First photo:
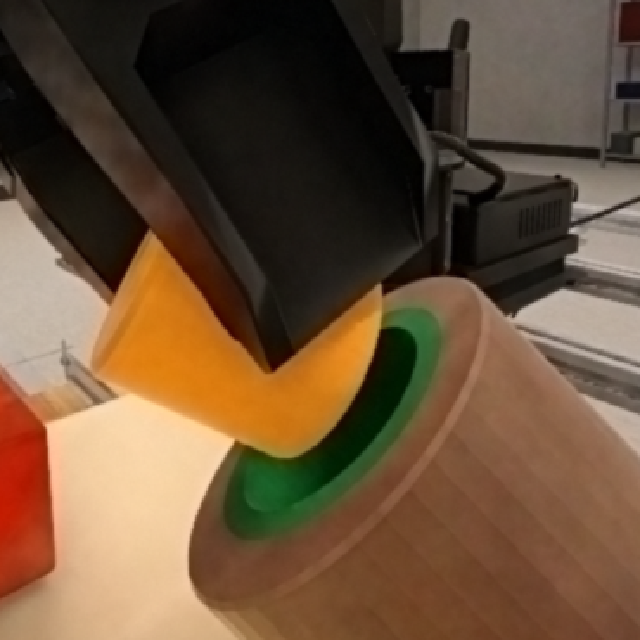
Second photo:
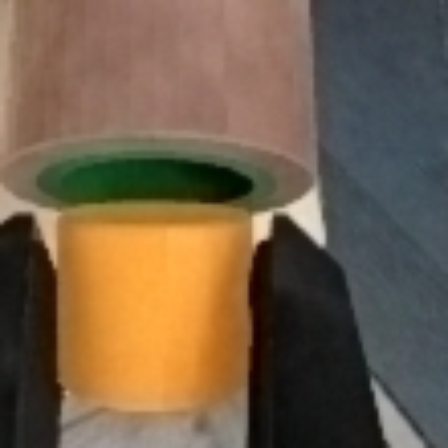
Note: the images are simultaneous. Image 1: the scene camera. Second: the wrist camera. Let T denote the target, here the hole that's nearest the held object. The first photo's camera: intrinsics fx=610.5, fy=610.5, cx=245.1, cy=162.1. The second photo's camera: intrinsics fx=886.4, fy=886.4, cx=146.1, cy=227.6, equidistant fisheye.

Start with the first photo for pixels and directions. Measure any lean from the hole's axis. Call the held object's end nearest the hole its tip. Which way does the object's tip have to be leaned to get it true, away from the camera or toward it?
Toward

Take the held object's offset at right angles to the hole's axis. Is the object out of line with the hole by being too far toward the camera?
No

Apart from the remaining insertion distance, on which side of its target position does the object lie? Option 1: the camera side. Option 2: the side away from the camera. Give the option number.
2
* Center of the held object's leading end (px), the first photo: [321, 353]
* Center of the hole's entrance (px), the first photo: [326, 412]
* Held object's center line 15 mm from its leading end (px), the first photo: [214, 301]
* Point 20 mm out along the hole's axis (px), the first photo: [210, 290]
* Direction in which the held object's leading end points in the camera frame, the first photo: [0.87, 0.46, 0.16]
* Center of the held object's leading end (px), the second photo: [154, 210]
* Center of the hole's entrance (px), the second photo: [156, 186]
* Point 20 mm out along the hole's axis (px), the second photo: [154, 324]
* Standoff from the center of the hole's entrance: 4.8 mm
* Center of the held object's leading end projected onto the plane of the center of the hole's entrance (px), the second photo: [154, 177]
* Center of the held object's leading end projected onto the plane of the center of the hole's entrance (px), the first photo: [348, 381]

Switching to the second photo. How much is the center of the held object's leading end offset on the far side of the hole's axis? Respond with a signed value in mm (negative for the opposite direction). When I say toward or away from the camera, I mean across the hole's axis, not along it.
-4.8

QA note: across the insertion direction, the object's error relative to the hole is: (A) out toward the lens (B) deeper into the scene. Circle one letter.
A
